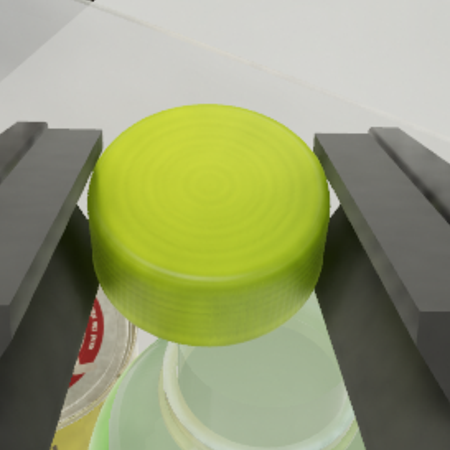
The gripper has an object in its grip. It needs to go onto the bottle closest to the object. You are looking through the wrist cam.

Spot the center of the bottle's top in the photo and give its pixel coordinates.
(268, 326)
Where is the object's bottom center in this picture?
(207, 248)
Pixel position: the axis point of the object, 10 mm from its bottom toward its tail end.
(208, 200)
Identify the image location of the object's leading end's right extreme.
(322, 256)
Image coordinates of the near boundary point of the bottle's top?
(264, 408)
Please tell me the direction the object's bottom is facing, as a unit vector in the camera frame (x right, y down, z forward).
[-0.01, 0.57, 0.82]
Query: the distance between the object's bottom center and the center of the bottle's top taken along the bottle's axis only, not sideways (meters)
0.011
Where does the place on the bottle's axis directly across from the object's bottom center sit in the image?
(274, 279)
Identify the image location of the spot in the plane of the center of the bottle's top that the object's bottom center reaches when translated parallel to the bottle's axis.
(206, 296)
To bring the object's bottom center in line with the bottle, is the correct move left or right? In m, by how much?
0.009 m right
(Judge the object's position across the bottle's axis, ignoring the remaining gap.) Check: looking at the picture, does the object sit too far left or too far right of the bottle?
Too far left
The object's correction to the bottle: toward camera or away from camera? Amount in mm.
Toward camera, 4 mm.
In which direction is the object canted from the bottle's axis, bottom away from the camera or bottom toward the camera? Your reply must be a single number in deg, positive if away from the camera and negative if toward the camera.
3
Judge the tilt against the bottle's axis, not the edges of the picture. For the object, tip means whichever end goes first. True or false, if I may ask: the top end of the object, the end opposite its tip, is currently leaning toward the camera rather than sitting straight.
True
